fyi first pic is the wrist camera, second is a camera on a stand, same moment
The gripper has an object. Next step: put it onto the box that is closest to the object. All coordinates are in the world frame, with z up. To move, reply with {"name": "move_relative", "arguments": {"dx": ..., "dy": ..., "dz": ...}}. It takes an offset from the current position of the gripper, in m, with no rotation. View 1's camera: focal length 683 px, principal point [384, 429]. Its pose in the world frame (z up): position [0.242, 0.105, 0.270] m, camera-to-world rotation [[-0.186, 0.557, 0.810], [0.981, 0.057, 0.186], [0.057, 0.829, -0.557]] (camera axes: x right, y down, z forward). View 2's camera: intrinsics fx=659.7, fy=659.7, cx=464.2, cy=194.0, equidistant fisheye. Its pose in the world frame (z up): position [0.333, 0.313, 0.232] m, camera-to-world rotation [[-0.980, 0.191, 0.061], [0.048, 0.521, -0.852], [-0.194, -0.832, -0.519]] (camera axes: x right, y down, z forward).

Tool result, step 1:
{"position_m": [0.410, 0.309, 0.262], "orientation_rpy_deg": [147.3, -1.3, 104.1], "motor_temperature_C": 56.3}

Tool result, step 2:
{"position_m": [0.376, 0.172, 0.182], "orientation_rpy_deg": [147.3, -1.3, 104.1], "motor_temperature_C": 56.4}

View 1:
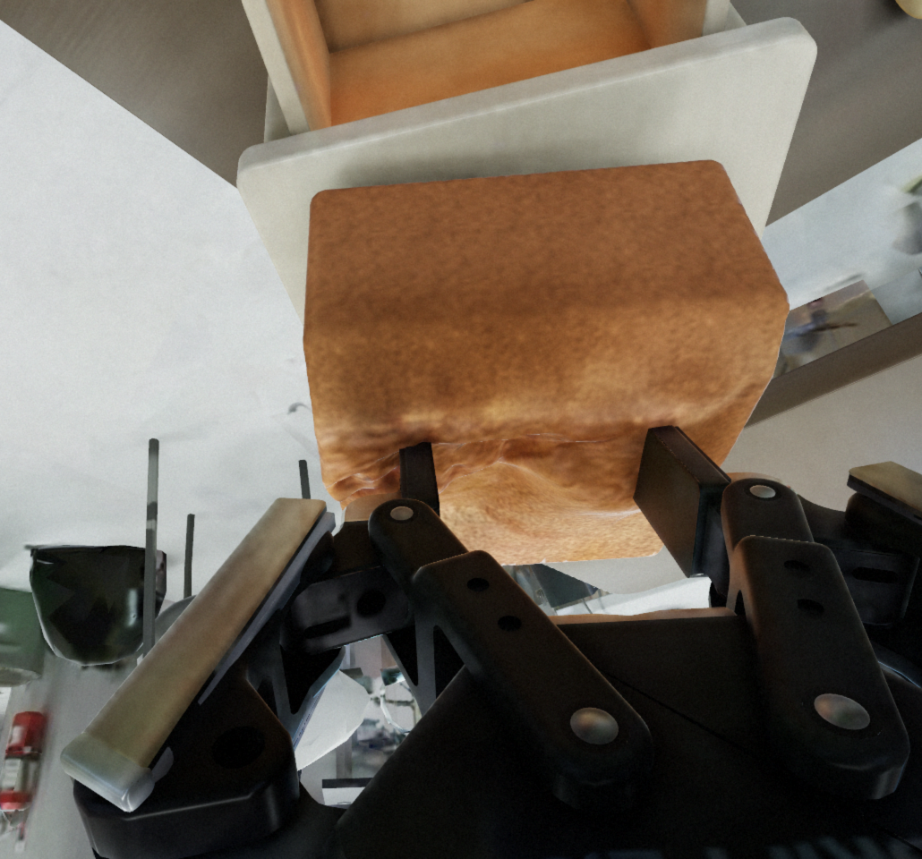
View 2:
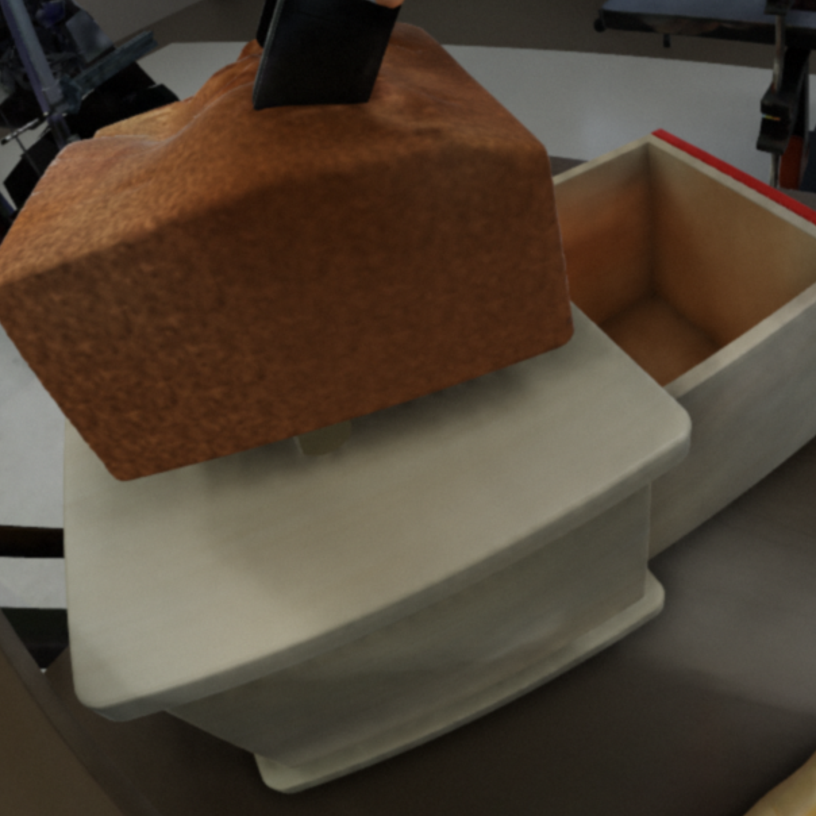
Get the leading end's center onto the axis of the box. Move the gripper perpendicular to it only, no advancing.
{"name": "move_relative", "arguments": {"dx": 0.009, "dy": 0.015, "dz": 0.000}}
